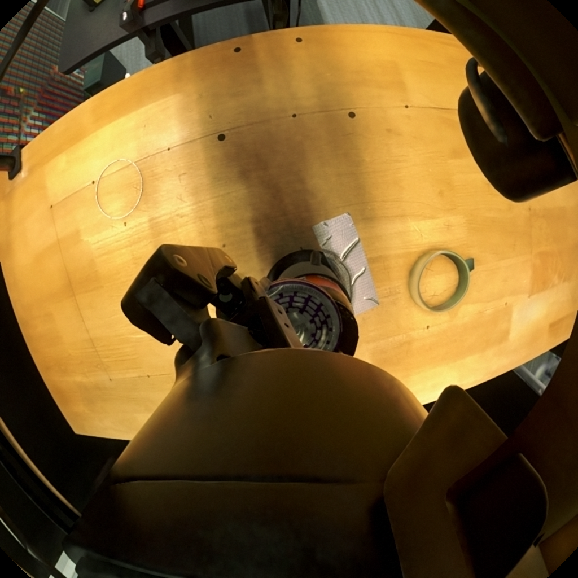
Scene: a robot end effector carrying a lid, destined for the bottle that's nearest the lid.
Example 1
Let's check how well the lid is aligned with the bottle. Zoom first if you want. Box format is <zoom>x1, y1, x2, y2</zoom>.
<zoom>200, 190, 430, 420</zoom>
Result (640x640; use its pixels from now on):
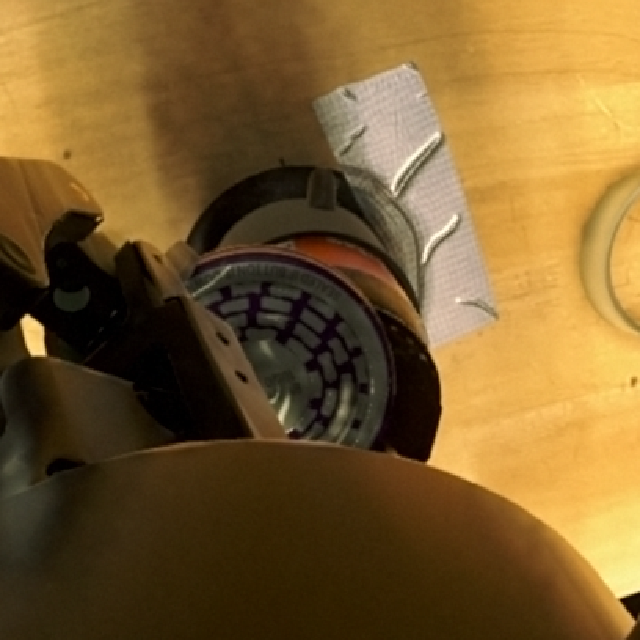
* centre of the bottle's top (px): (334, 424)
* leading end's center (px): (256, 381)
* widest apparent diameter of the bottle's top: 220 px
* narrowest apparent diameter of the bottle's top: 191 px
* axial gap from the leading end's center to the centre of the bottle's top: 13.8 mm
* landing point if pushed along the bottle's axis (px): (255, 360)

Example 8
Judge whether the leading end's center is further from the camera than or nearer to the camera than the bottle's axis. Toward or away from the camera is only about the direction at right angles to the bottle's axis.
nearer

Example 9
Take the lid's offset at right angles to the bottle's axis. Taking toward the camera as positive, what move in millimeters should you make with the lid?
-22.4 mm

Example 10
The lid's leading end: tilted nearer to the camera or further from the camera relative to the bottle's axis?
further

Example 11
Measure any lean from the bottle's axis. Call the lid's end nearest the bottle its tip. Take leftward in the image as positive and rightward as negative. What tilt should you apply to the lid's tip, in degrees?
-2°

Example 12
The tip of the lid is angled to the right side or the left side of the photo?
It is angled to the left side.
